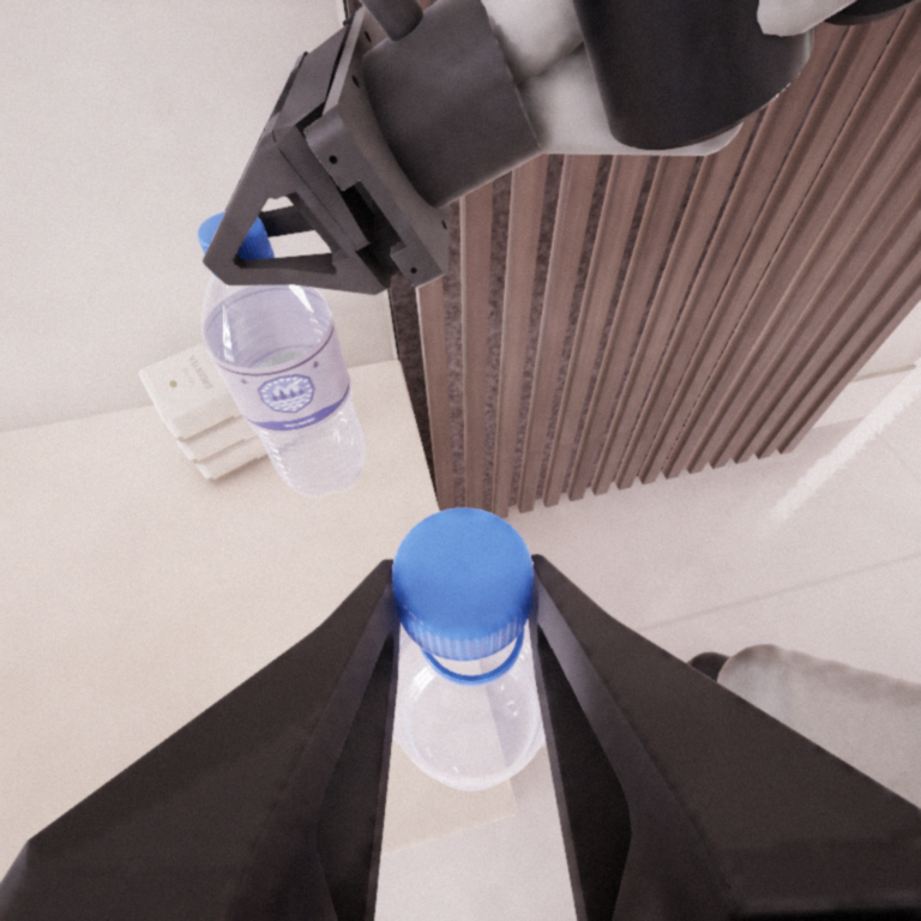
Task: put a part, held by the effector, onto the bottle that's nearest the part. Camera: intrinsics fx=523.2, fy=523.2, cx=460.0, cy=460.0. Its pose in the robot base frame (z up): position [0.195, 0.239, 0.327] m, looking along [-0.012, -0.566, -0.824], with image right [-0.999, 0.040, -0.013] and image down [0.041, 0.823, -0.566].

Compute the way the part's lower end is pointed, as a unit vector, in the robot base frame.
[0.00, 0.04, -1.00]

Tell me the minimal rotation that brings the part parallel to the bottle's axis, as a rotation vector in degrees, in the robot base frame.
[-2, 0, 0]

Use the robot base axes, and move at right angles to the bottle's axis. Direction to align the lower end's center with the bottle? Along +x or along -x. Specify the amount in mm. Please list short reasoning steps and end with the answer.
Move right ≈ 1.8 mm, along [-1.00, 0.04, 0.00]
Move to the far side ≈ 3.1 mm, along [-0.04, -1.00, 0.00]
x: 1.8 × -1.0 + 3.1 × -0.04 = -1.9 mm
Final answer: 1.9 mm -x

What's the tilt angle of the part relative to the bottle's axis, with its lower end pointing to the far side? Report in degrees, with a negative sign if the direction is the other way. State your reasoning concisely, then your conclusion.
If it were straight, the part would be seen about 20° from end-on
It's seen about 22° from end-on
Its upper end leans 22 - 20 = 2° to the far side, so its lower end points to the near side
Final answer: -2

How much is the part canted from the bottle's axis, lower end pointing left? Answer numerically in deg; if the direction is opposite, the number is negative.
0

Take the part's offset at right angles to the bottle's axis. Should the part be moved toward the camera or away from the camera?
away from the camera

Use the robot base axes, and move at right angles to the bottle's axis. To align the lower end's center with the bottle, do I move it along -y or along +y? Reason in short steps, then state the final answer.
Move right ≈ 1.8 mm, along [-1.00, 0.04, 0.00]
Move to the far side ≈ 3.1 mm, along [-0.04, -1.00, 0.00]
y: 1.8 × 0.04 + 3.1 × -1.0 = -3.0 mm
Final answer: -y
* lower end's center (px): (463, 592)
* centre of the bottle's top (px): (470, 613)
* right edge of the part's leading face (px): (531, 591)
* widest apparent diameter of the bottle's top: 99 px
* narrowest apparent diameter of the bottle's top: 97 px
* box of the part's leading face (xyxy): [395, 532, 531, 661]
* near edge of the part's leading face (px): (463, 662)
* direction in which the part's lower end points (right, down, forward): [0.02, 0.60, 0.80]
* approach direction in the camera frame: [0.01, 0.57, 0.82]
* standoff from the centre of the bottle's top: 23.9 mm
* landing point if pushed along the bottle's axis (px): (464, 625)
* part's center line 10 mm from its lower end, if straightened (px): (463, 574)
